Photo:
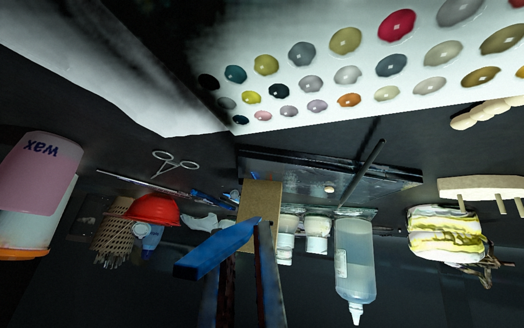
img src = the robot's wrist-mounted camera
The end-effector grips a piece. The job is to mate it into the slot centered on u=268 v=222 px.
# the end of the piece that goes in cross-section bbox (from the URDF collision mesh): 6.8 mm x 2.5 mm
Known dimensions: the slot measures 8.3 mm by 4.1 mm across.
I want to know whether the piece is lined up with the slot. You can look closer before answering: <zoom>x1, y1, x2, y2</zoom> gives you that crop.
<zoom>220, 160, 320, 260</zoom>
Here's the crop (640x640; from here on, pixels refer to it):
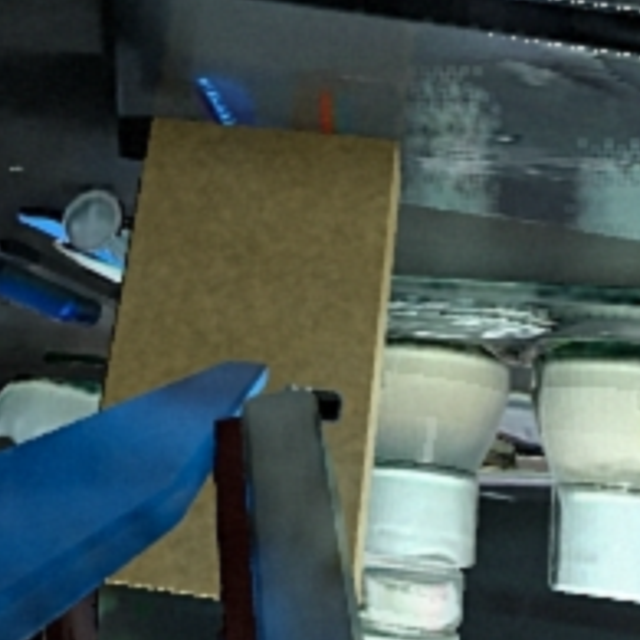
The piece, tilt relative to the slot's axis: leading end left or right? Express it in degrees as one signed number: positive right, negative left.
-1
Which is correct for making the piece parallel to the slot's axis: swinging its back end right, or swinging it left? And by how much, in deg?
Left, 1 degree
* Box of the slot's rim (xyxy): [280, 386, 340, 421]
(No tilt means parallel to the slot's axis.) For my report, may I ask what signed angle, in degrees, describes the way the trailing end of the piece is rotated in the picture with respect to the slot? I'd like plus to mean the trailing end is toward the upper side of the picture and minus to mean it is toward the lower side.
-12°
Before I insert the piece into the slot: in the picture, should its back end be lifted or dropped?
Lifted
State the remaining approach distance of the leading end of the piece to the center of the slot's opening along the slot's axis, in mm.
Unclear from nearly end-on: about 7 to 27 mm. A look from the side would help.
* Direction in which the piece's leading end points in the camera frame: [0.08, 0.20, 0.98]
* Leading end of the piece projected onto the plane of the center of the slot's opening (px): (256, 383)
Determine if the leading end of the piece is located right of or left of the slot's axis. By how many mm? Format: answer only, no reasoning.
Left, 7.8 mm
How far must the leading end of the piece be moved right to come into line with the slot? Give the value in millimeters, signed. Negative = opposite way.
7.8
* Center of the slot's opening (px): (310, 403)
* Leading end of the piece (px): (245, 371)
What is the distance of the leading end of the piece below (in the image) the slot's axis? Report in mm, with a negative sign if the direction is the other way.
-2.9
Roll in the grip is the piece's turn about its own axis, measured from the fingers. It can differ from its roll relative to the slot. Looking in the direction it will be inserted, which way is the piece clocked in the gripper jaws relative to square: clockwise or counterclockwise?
Clockwise
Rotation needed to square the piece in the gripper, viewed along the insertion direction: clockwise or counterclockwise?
Counterclockwise
